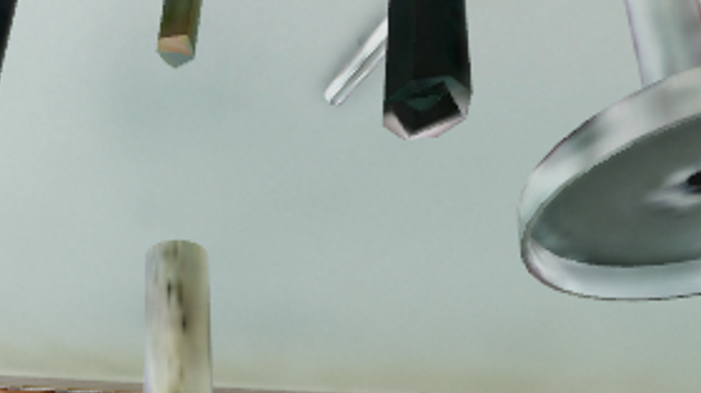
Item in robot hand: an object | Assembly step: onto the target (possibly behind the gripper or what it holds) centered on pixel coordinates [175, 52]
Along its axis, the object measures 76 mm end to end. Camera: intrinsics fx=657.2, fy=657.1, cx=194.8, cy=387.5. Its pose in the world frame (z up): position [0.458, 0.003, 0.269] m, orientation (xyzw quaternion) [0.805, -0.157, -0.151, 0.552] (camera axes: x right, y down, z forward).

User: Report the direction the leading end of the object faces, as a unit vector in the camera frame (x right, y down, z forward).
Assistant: [-0.02, -0.94, 0.35]

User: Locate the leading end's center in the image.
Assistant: (176, 257)

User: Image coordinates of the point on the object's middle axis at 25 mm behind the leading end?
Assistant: (178, 376)

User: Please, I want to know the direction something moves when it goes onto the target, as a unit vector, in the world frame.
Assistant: [0.00, 0.00, -1.00]

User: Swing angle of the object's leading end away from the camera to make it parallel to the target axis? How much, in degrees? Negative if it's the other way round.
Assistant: -1

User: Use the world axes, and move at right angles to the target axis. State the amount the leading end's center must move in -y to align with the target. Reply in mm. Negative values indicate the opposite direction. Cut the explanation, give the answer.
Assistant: -6.7

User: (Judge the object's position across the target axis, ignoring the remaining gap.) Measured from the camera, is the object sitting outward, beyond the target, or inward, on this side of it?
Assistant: Outward

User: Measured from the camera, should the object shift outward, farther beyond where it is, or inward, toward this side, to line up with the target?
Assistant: Inward

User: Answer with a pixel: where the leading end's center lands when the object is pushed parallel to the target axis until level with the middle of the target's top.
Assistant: (193, 75)

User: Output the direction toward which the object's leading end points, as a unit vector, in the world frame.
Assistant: [-0.08, 0.03, -1.00]

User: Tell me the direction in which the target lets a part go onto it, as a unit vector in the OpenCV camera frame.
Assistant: [0.07, -0.94, 0.35]

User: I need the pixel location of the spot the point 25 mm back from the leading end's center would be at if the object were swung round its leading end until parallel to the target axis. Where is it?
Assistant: (165, 376)

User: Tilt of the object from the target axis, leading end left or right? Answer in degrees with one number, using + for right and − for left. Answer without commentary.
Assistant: -5

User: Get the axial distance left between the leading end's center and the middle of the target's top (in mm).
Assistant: 46.1 mm
